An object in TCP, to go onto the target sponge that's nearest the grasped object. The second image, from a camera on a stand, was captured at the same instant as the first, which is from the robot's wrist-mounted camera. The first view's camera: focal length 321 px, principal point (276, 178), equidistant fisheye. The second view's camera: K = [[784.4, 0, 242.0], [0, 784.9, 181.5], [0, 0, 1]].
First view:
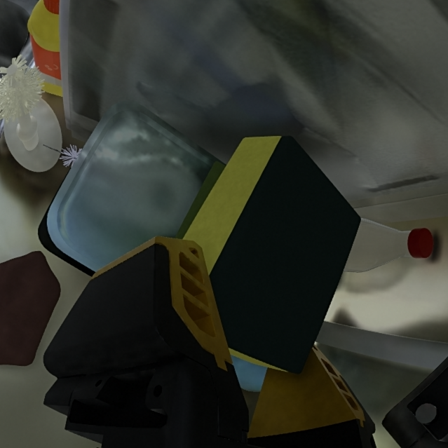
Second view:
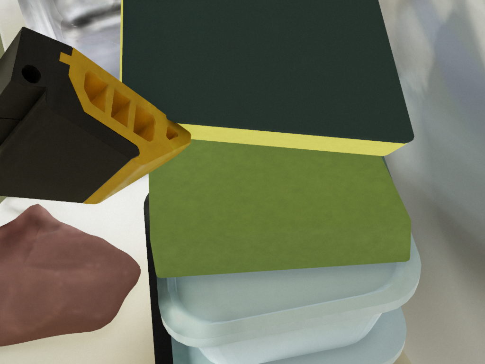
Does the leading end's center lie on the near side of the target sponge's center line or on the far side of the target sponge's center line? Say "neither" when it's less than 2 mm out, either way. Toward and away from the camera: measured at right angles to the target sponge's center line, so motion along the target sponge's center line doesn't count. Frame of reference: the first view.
Near side
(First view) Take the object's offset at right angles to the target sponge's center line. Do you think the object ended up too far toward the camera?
Yes
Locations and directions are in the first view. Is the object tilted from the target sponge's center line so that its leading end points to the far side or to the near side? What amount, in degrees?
14° to the near side
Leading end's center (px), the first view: (254, 254)
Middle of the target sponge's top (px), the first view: (232, 252)
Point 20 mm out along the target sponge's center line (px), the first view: (246, 253)
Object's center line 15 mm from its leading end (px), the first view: (275, 255)
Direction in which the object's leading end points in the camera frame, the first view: [-0.74, 0.13, 0.66]
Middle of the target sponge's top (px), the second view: (267, 171)
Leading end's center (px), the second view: (248, 72)
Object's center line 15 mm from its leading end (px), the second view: (251, 48)
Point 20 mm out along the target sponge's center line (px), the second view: (265, 139)
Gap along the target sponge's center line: 49 mm
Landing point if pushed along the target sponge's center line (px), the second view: (253, 157)
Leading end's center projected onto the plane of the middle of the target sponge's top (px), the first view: (217, 251)
